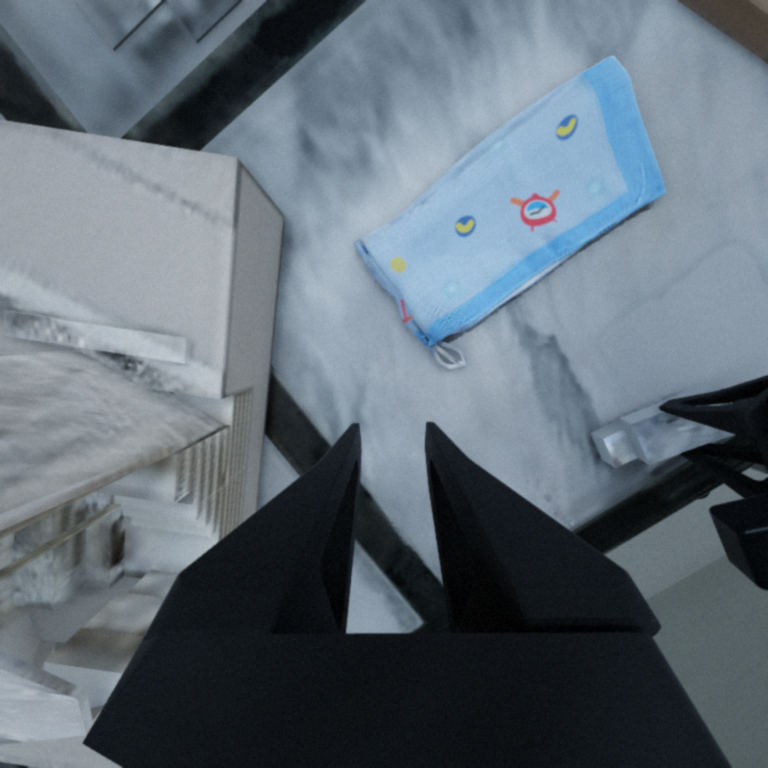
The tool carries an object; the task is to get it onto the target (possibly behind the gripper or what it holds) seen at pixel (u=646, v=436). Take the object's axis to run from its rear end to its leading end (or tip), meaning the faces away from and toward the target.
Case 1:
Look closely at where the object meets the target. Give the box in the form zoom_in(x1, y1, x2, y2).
zoom_in(558, 310, 768, 520)
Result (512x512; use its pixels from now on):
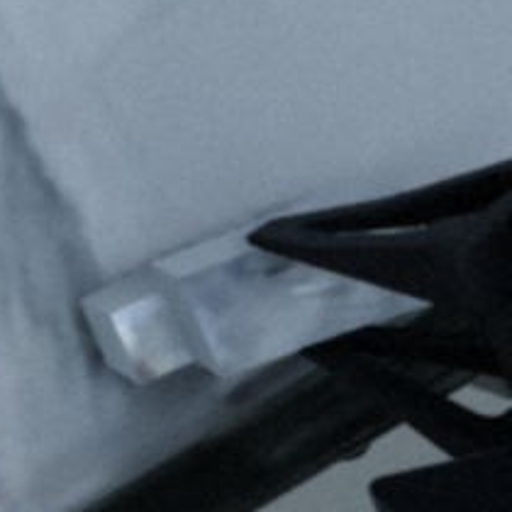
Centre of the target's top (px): (214, 308)
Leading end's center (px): (271, 272)
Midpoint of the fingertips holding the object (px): (277, 283)
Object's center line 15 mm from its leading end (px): (305, 285)
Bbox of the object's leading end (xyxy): [149, 180, 398, 358]
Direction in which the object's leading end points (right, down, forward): [0.13, -0.20, 0.97]
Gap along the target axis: 8 mm
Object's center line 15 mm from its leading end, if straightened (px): (310, 283)
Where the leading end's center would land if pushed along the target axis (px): (253, 267)

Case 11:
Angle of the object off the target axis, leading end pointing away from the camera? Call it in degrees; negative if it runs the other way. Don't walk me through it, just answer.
5

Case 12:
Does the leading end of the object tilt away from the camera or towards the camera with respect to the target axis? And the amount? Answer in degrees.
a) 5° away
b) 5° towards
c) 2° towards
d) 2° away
a

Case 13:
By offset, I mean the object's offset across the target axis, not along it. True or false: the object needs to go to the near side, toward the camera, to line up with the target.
True

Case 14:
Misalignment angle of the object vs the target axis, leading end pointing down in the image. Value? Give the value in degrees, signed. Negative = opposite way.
-5

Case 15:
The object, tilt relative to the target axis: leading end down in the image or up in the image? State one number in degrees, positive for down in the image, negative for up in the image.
-5

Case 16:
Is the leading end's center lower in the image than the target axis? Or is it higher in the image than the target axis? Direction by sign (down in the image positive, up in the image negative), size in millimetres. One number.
-21
